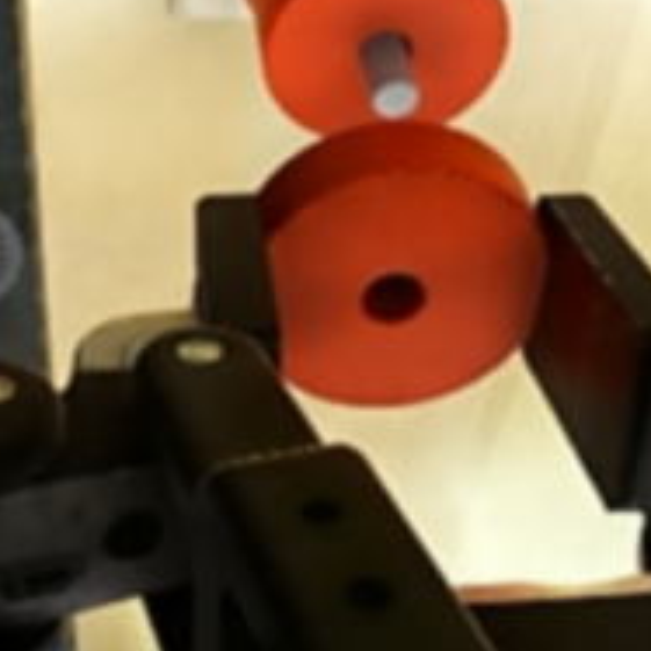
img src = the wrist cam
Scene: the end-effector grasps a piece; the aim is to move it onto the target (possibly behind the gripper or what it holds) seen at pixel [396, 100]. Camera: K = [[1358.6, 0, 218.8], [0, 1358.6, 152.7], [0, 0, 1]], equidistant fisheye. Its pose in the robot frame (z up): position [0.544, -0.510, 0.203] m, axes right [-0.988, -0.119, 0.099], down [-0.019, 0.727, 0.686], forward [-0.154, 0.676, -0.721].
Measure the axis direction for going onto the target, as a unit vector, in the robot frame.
[0.00, 0.00, -1.00]

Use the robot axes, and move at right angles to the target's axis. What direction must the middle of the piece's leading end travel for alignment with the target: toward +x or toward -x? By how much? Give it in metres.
-x, 0.0077 m

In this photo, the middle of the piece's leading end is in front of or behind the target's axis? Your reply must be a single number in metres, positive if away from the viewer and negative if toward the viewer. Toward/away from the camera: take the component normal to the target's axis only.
-0.0051

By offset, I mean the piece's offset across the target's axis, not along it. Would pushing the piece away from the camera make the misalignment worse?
No

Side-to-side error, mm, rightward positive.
-6.2 mm

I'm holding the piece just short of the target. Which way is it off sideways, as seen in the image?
Left.

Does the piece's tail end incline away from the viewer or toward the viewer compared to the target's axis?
toward

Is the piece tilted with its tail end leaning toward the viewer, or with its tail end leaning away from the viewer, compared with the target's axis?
toward

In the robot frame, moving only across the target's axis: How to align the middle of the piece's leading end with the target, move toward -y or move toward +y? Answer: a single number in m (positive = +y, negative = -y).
0.0024

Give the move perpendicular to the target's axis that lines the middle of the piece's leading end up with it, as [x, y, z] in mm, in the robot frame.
[-7.7, 2.4, 0.0]

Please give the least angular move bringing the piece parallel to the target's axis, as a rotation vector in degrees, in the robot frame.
[-9, -4, 0]

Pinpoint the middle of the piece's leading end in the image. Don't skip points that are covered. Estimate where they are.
[386, 244]

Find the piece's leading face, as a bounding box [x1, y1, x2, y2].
[237, 118, 533, 355]

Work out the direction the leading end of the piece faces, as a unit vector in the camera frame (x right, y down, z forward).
[-0.05, -0.56, 0.83]

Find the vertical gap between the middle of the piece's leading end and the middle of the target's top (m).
0.0298 m

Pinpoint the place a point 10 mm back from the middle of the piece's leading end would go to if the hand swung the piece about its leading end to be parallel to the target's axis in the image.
[402, 306]

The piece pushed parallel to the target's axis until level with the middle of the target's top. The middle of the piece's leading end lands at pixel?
[346, 86]
